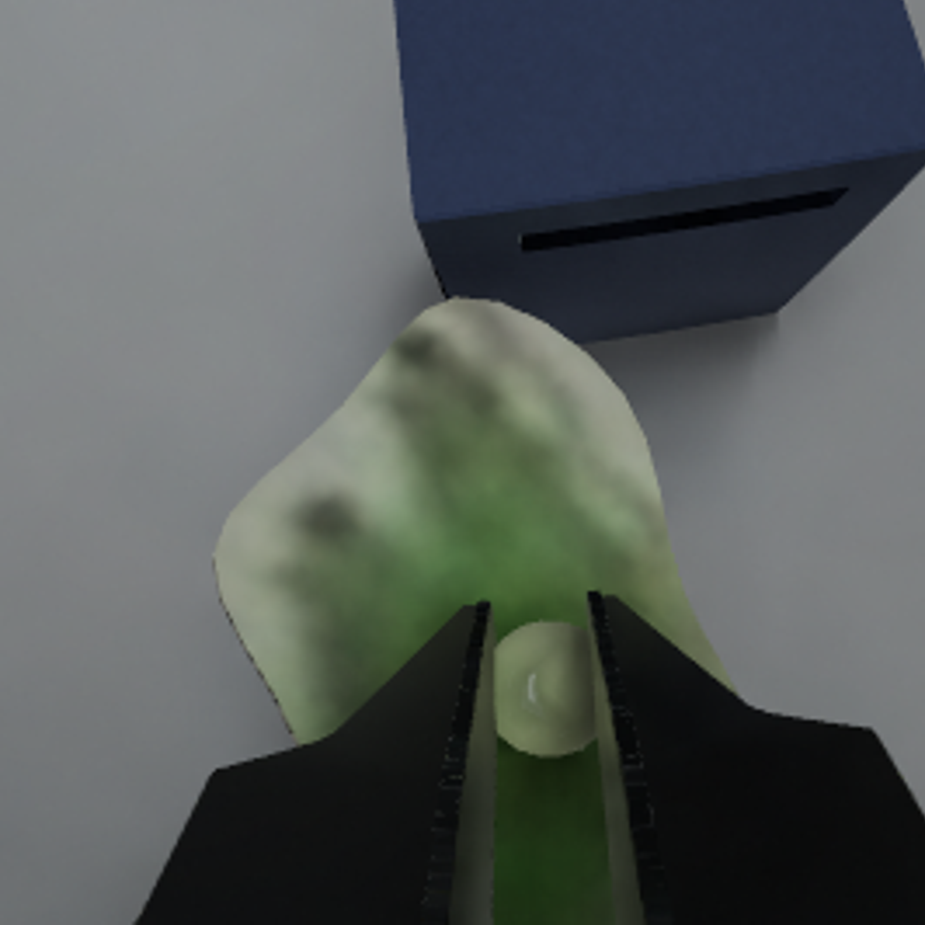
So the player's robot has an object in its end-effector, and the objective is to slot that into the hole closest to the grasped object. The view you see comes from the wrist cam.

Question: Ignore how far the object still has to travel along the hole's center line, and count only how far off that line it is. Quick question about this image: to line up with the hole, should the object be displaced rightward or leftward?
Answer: It should be displaced rightward.
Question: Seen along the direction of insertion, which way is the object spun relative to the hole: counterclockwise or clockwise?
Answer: It's spun clockwise.
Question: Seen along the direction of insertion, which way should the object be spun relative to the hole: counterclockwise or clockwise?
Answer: It should be spun counterclockwise.
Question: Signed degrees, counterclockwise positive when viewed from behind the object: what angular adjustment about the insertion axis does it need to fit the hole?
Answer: +24.1
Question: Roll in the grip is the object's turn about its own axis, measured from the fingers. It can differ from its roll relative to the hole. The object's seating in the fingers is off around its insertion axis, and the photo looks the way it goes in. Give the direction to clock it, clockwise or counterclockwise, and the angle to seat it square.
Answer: counterclockwise, 24.0°
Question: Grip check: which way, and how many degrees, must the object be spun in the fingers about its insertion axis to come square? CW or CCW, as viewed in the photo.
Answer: CCW 24.0°
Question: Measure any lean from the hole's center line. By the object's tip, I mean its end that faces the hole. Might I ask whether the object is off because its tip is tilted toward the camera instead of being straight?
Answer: No
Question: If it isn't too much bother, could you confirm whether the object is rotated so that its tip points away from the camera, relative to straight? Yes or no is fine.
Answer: Yes
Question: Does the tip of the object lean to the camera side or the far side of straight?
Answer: It leans to the far side, by 12.2°.
